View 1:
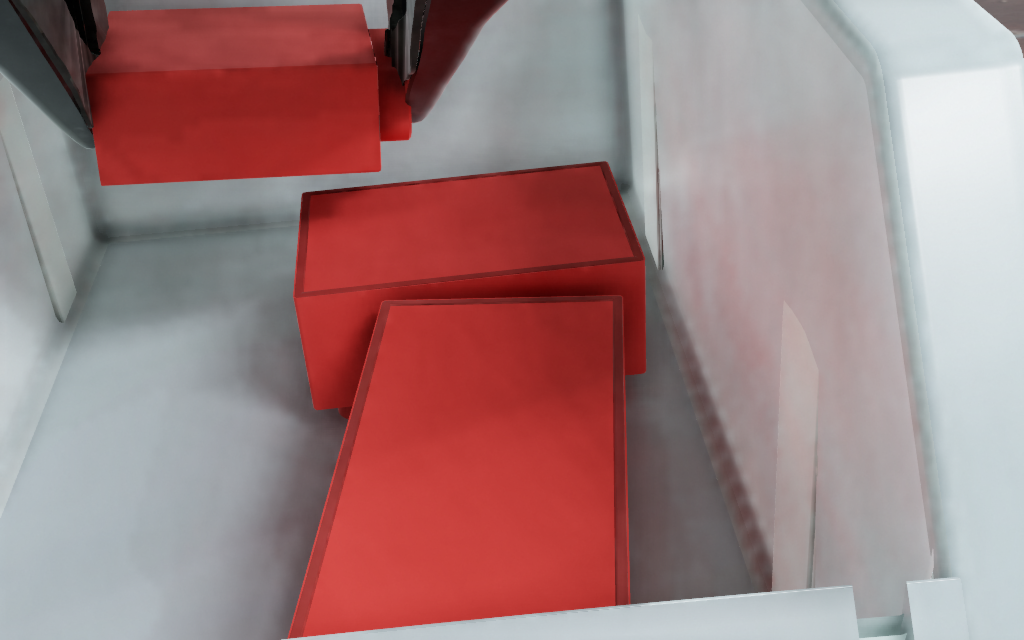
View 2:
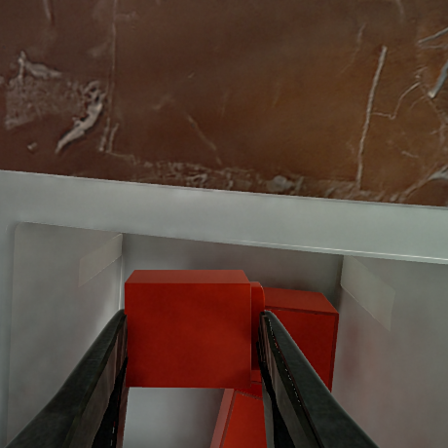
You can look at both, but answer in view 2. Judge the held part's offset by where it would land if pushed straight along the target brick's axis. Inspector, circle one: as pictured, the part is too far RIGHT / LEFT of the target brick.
Left
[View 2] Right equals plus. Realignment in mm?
29 mm
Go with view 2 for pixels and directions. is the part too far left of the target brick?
yes
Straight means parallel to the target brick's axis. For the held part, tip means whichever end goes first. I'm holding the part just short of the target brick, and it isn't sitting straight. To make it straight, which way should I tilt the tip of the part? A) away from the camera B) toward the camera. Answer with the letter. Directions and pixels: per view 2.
B
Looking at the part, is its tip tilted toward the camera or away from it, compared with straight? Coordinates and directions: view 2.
away
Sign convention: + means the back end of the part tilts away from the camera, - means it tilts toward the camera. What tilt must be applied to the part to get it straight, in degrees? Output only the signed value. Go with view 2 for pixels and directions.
+3
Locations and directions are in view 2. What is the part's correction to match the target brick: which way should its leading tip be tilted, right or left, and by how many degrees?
Right, 5 degrees
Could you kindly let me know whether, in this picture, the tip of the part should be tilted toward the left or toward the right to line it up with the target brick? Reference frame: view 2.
The tip should be tilted toward the right.
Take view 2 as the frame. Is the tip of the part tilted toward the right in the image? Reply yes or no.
no
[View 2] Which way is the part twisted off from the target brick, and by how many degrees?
Counterclockwise, 4°
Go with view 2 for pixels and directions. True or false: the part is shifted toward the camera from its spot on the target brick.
True
